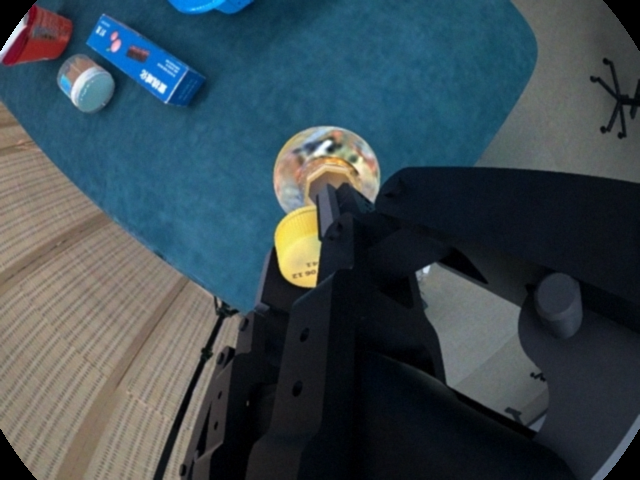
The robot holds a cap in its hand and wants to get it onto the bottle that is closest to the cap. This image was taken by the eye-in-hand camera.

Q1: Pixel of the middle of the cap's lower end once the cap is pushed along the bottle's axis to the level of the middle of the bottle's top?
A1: (311, 229)

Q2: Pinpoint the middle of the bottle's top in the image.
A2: (332, 195)

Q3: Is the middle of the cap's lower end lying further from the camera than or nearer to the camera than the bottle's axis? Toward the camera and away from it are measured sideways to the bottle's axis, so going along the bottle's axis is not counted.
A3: further

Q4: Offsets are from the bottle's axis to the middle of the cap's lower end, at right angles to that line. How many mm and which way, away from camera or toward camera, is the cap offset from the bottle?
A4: 14.8 mm away from the camera.

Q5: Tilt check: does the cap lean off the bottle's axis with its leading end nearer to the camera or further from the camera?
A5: nearer

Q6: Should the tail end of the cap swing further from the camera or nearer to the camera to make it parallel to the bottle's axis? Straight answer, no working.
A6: nearer

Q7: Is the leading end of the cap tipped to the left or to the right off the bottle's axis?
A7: left

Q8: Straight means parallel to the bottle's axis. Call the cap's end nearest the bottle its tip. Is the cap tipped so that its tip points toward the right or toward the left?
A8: Its tip points toward the left.

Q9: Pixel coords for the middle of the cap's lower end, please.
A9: (310, 235)

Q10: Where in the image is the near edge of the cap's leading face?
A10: (309, 205)

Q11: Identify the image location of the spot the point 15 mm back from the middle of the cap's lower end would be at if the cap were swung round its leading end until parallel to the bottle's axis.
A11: (310, 250)

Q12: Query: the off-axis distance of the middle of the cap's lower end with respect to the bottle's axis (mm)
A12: 18.1 mm
